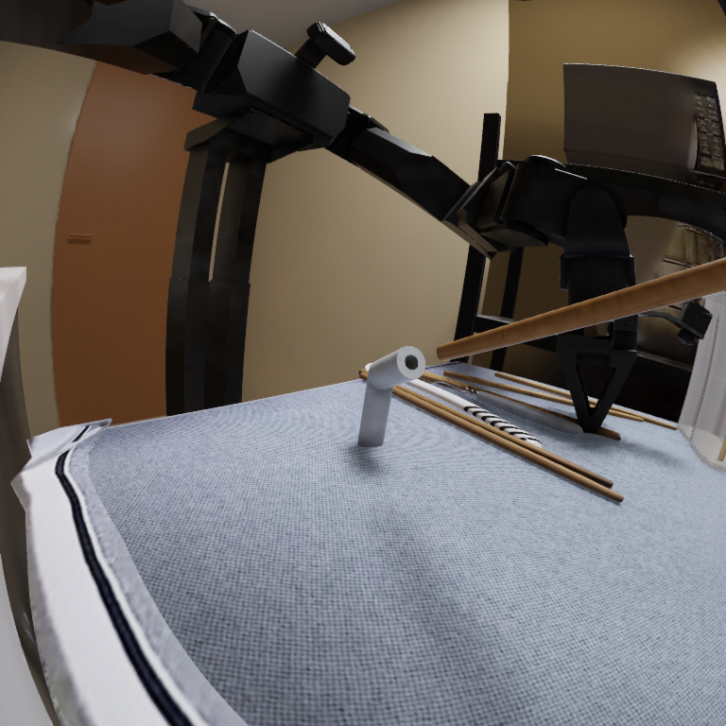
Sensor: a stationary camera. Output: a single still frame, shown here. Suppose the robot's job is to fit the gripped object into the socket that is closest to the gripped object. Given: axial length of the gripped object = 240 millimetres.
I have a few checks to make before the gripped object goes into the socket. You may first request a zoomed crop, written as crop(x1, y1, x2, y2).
crop(350, 270, 490, 410)
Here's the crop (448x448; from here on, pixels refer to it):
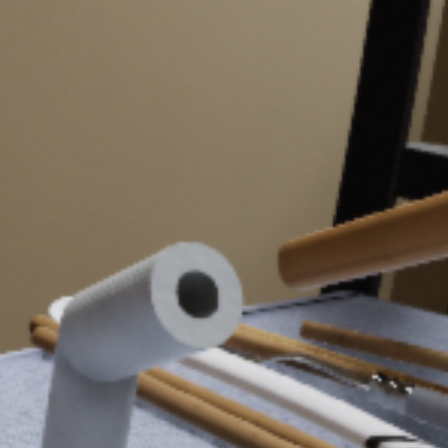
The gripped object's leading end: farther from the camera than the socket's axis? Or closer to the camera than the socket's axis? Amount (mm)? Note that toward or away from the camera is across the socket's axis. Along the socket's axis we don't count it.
4.7 mm closer
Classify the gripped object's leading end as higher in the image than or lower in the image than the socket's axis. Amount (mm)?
1.4 mm lower
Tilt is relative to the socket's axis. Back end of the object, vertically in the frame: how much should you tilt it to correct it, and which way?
4°, up
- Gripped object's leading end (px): (295,265)
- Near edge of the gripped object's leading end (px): (275,273)
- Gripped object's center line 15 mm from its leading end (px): (374,244)
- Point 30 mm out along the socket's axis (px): (324,241)
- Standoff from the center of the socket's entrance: 28.6 mm
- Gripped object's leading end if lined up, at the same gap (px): (317,244)
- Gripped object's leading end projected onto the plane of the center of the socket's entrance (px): (176,313)
